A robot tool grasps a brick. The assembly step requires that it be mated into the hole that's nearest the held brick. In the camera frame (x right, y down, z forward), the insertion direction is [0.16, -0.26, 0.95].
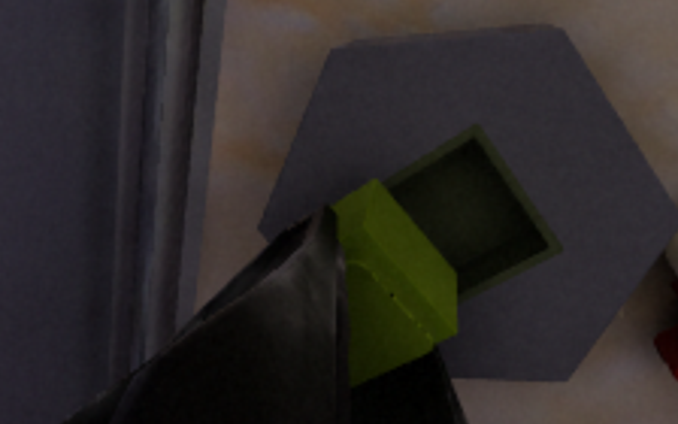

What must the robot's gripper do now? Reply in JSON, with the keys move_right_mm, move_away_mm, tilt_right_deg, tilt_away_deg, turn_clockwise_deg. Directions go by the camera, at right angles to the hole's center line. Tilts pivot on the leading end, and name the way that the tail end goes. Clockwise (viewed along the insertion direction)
{"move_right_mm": 19.1, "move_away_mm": -11.3, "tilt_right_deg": -5, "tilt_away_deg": -8, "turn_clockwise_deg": 1}
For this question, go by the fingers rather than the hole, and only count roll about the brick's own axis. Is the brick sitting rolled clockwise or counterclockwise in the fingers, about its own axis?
counterclockwise
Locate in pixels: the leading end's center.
(365, 256)
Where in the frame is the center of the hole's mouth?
(454, 225)
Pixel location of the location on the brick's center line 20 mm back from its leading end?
(350, 318)
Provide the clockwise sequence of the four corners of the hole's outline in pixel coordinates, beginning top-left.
(362, 205), (474, 136), (550, 247), (436, 306)
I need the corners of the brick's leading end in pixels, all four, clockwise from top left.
(274, 240), (376, 176), (457, 273), (355, 324)
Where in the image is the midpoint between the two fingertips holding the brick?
(325, 300)
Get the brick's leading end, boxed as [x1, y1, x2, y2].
[274, 176, 457, 324]
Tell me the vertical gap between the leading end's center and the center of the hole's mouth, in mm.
5.6 mm
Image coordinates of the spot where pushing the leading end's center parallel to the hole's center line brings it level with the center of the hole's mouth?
(369, 245)
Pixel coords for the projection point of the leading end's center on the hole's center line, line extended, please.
(453, 236)
